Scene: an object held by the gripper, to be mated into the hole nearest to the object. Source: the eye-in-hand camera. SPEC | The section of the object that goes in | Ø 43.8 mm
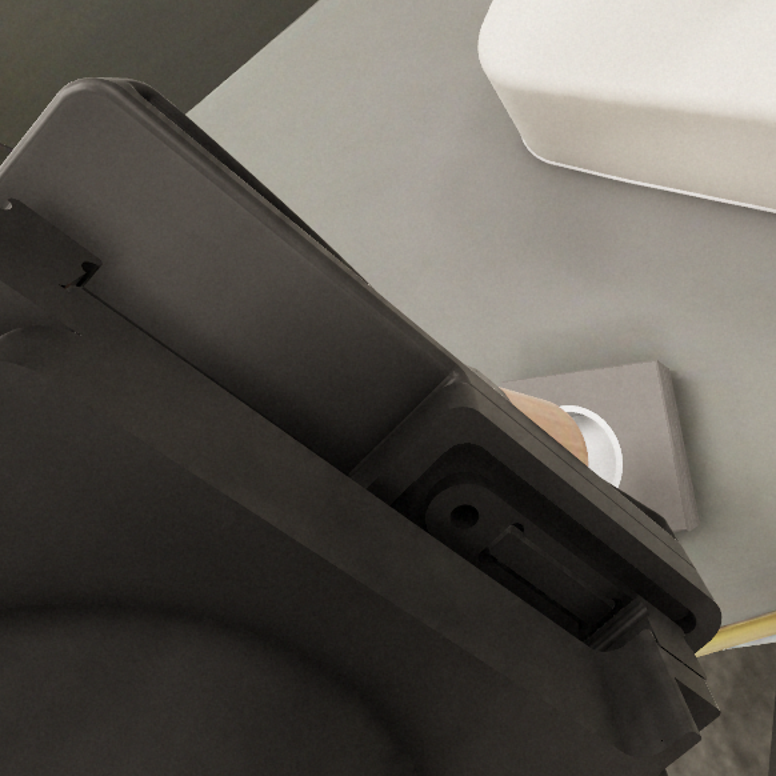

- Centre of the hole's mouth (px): x=570, y=459
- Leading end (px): x=531, y=458
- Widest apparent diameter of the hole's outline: 98 px
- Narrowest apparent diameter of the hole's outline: 87 px
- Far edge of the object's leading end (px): x=479, y=457
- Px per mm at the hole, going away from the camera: 1.9
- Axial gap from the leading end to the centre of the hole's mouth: 85.8 mm
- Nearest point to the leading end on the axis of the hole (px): x=496, y=457
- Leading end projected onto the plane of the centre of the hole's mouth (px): x=598, y=460
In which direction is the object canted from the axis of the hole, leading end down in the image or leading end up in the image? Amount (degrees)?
1° down
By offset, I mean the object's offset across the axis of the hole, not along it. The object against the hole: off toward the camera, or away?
toward the camera
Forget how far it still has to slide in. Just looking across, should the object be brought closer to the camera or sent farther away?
farther away
